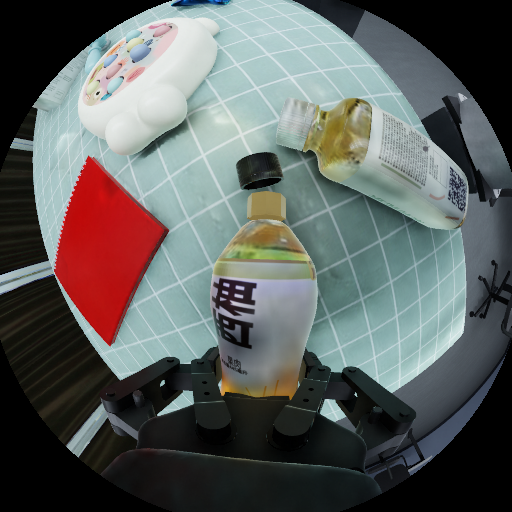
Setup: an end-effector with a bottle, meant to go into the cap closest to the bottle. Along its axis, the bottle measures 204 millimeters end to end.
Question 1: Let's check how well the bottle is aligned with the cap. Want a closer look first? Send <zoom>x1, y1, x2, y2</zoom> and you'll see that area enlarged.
<zoom>170, 170, 350, 350</zoom>
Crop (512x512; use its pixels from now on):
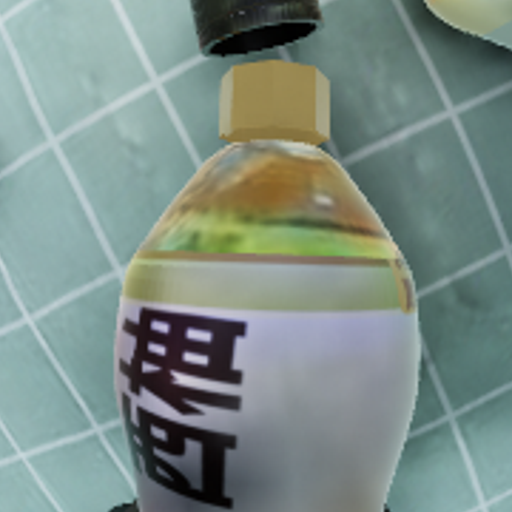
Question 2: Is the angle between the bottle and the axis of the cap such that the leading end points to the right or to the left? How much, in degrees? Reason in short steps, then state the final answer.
Leading end at [275, 79]
50 mm back along its center line: [269, 293]
If it were straight, that would be at [320, 282]
The difference has a component of 50.1 px to the left
At about 4.25 px/mm, that's 50.1 / 4.25 = 11.8 mm
Its tail end leans asin(11.8 / 50) = 14° that way, so its leading end points to the right
=> Right, 14 degrees
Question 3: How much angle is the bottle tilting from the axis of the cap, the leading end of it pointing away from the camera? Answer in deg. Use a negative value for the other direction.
12
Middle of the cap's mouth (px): [263, 39]
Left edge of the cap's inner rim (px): [209, 52]
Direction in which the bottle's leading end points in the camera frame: [0.03, -1.00, 0.03]
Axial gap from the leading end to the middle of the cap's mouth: 10.7 mm
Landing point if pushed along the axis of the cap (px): [264, 36]
